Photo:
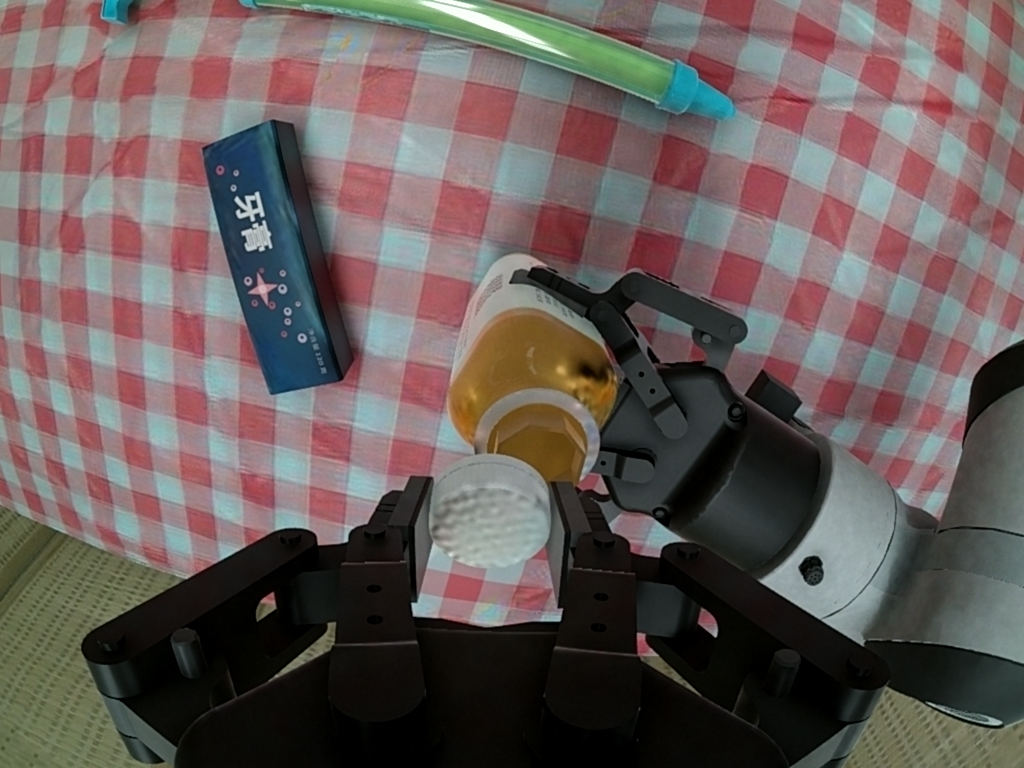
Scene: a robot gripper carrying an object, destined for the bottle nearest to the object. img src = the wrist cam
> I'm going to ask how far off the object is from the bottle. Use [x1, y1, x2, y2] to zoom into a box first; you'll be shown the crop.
[370, 290, 680, 600]
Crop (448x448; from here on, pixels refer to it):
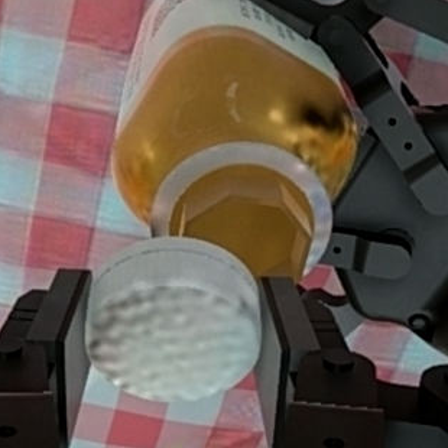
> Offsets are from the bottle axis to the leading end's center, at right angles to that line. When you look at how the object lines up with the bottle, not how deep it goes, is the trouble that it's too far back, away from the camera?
Yes
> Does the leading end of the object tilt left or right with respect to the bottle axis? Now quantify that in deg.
Right, 0.3°
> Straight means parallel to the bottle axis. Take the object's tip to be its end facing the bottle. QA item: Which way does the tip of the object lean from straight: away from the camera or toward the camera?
The tip leans 5.1° toward the camera.
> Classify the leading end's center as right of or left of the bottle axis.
Left
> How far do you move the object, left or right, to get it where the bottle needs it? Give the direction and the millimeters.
15.3 mm right
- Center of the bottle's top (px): (244, 253)
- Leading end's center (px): (174, 302)
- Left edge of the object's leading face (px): (90, 303)
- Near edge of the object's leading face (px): (169, 235)
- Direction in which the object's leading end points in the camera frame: [-0.01, -0.50, 0.87]
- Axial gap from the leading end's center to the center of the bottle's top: 10.6 mm
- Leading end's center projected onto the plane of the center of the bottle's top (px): (175, 274)
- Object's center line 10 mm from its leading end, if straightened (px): (172, 333)
